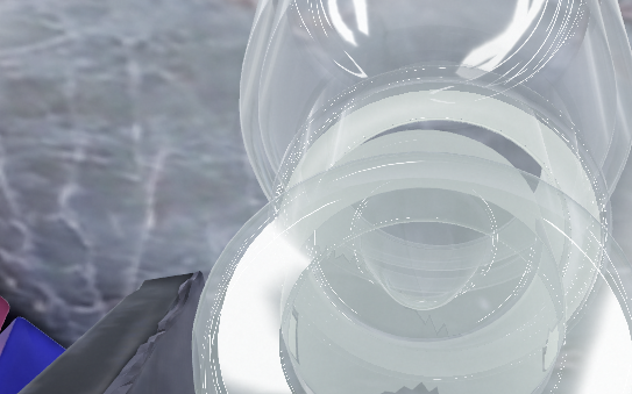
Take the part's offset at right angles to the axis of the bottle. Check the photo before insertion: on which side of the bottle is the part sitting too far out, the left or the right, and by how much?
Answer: The left, 2 mm

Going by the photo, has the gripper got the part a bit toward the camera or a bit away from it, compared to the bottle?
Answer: A bit toward the camera, 4 mm.

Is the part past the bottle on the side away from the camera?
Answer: No

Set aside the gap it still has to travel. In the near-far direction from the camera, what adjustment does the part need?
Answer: Move it farther from the camera.
